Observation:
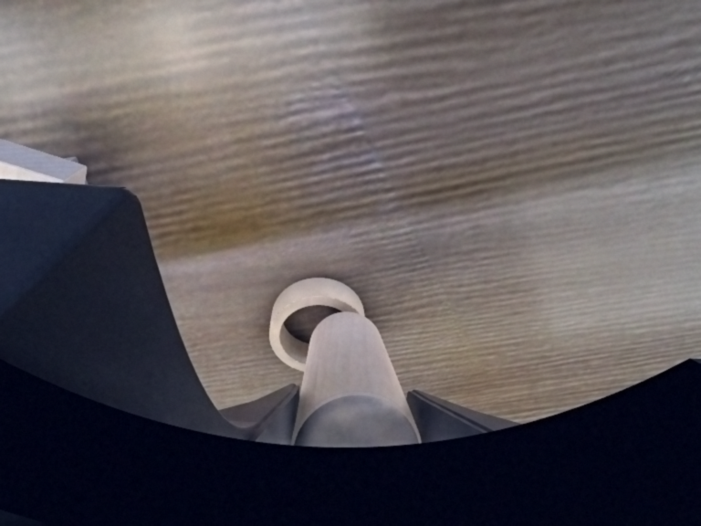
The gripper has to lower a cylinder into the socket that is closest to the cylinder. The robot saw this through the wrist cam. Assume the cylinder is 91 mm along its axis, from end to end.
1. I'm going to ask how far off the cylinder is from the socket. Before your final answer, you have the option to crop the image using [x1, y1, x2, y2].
[220, 216, 530, 526]
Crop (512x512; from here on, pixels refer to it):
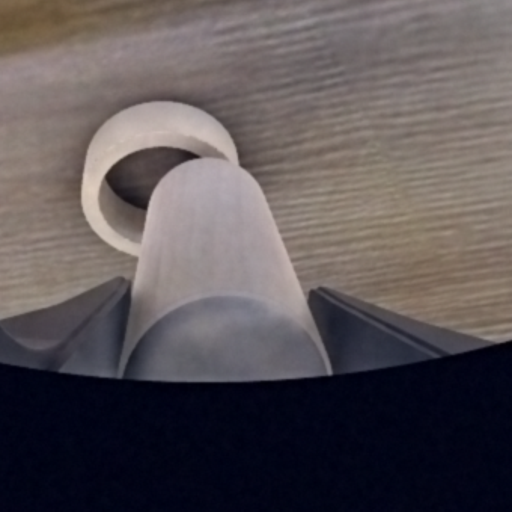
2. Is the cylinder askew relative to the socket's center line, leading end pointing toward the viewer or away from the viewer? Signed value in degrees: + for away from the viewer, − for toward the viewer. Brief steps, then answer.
Leading end at [207, 217]
50 mm back along its center line: [214, 289]
If it were straight, that would be at [219, 381]
The difference has a component of 75.0 px toward the viewer
At about 3.69 px/mm, that's 75.0 / 3.69 = 20.3 mm
Its back end leans asin(20.3 / 50) = 24° that way, so its leading end points away from the viewer
Answer: 24
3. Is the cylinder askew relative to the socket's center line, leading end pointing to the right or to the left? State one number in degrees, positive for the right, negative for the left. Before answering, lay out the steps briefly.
Leading end at [207, 217]
50 mm back along its center line: [214, 289]
If it were straight, that would be at [219, 381]
The difference has a component of 3.4 px to the left
At about 5.19 px/mm, that's 3.4 / 5.19 = 0.7 mm
Its back end leans asin(0.7 / 50) = 1° that way, so its leading end points to the right
Answer: 1
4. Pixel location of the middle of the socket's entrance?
[161, 198]
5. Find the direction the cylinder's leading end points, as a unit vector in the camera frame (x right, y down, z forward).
[-0.03, -0.10, 0.99]
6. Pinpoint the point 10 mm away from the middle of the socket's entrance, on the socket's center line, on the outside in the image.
[161, 224]
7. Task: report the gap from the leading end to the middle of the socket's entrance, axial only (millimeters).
8.5 mm
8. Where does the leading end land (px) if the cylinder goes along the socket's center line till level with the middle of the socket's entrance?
[206, 196]
